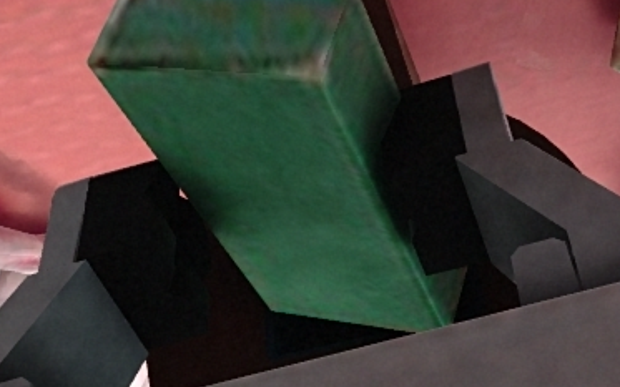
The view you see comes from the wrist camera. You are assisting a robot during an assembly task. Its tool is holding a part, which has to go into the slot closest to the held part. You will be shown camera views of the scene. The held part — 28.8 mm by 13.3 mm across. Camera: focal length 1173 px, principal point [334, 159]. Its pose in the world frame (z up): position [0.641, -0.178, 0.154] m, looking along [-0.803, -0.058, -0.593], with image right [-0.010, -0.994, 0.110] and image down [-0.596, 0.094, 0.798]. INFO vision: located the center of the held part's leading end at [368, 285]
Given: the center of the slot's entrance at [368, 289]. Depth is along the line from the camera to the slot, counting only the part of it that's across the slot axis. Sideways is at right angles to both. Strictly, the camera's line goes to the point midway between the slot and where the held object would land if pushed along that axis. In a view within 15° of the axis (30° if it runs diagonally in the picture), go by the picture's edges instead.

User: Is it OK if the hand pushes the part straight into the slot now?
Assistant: Not yet. Twist the part 22 degrees counterclockwise, as seen from its back end. Then push it straight in.
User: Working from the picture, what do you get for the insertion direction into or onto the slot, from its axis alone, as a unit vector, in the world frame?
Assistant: [-0.96, -0.28, 0.00]
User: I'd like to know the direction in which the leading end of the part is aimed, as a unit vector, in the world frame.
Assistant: [-0.96, -0.28, 0.00]
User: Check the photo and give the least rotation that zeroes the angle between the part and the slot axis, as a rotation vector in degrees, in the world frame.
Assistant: [0, 0, 0]
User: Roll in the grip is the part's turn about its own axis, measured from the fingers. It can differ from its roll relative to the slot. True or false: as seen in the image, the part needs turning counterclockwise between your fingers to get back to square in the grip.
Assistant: True
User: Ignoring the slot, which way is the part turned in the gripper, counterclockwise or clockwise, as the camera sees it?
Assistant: It's turned clockwise in the gripper.
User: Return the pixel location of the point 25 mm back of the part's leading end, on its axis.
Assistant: [318, 199]
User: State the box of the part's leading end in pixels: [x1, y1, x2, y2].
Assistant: [269, 236, 471, 340]
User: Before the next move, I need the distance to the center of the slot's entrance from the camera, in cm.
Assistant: 17.8 cm
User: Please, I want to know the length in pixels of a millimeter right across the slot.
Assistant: 6.6
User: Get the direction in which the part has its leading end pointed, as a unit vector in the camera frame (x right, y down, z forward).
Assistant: [0.29, 0.55, 0.79]
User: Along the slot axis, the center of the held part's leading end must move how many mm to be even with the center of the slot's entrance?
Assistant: 1.1 mm
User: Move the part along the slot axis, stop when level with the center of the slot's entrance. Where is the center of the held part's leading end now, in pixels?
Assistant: [370, 289]
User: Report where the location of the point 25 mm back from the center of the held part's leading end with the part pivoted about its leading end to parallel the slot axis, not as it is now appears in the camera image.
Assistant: [319, 199]
